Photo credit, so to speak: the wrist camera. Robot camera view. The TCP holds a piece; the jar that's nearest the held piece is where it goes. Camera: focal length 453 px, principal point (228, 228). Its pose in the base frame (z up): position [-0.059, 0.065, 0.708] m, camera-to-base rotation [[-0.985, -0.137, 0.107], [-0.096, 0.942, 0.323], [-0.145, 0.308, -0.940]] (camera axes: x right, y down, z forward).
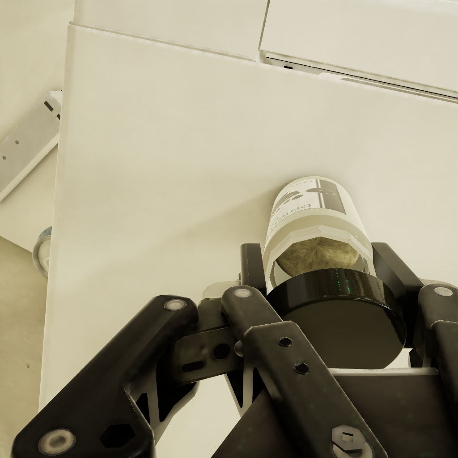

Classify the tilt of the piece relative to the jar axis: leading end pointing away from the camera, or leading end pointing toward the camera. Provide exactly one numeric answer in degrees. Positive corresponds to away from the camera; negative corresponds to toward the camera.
-23
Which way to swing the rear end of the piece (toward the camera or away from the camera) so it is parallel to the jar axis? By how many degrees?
23° toward
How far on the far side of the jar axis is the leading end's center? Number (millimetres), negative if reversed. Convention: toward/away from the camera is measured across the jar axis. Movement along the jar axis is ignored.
5.9
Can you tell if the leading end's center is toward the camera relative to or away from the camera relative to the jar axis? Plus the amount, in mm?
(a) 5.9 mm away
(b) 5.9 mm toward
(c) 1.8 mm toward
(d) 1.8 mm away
a
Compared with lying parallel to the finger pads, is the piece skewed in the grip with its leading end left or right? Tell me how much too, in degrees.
0°
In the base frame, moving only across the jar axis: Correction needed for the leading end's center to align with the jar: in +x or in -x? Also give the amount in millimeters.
2.3 mm +x
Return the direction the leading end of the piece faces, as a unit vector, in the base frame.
[0.17, -0.35, -0.92]
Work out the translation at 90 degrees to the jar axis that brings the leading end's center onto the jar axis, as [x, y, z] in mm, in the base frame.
[2.3, -5.5, 0.0]
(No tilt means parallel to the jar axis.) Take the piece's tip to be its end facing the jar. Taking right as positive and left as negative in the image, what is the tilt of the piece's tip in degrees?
-4°
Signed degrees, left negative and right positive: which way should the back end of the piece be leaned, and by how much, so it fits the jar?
-4°
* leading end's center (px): (325, 316)
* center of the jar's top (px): (319, 286)
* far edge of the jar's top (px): (325, 335)
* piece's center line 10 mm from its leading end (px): (331, 342)
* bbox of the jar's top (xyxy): [264, 233, 378, 335]
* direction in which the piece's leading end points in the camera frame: [0.00, -0.64, 0.77]
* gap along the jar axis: 10.7 mm
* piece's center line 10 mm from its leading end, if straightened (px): (327, 332)
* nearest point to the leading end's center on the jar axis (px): (321, 300)
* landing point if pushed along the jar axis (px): (323, 301)
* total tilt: 23°
